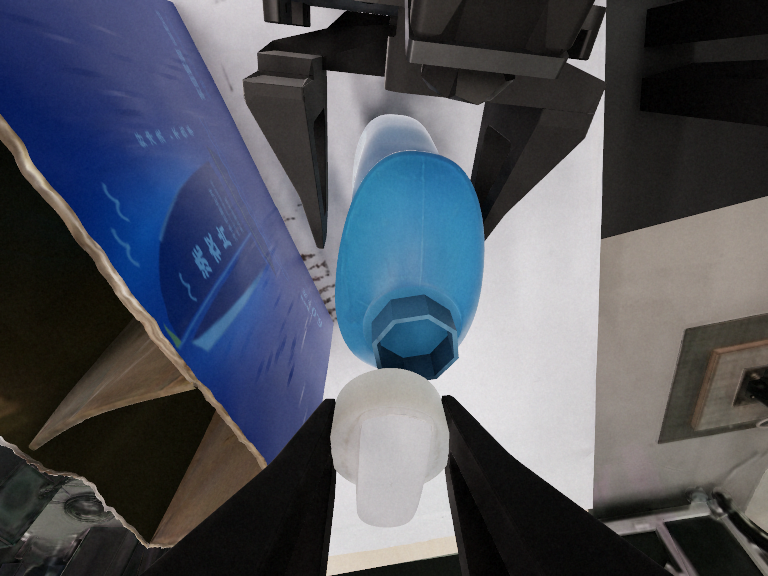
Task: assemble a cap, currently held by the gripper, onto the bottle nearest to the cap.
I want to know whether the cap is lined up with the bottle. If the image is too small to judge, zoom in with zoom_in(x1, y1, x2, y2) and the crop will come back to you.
zoom_in(230, 260, 510, 540)
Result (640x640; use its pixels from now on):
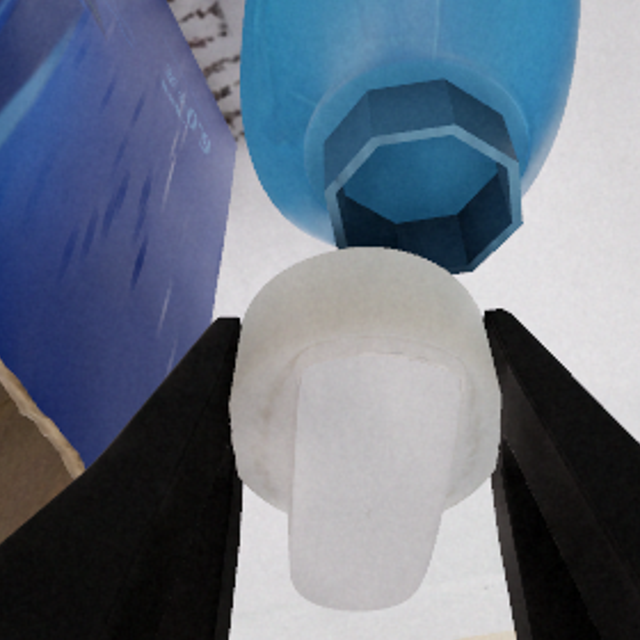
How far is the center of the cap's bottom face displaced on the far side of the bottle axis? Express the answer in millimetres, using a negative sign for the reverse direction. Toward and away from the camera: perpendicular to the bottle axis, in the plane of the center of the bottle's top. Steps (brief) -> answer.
Leading end at (362, 344), bottle at (425, 208)
Gap along the axis ≈ 9.0 mm
Pushed straight on, it lands at (359, 292)
Its miss has a component of 77.1 px away from the camera
Scale that way ≈ 5.6 px/mm
Offset = 77.1 / 5.6 = 13.8 mm
Final answer: 13.8
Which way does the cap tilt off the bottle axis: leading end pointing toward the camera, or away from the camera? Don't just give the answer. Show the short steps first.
If it were straight, the cap would be seen about 49° from end-on
It's seen about 45° from end-on
Its tail end leans 49 - 45 = 4° toward the camera, so its leading end points away from the camera
Final answer: away
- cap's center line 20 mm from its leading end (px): (367, 484)
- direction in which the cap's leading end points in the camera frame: [-0.02, -0.44, 0.90]
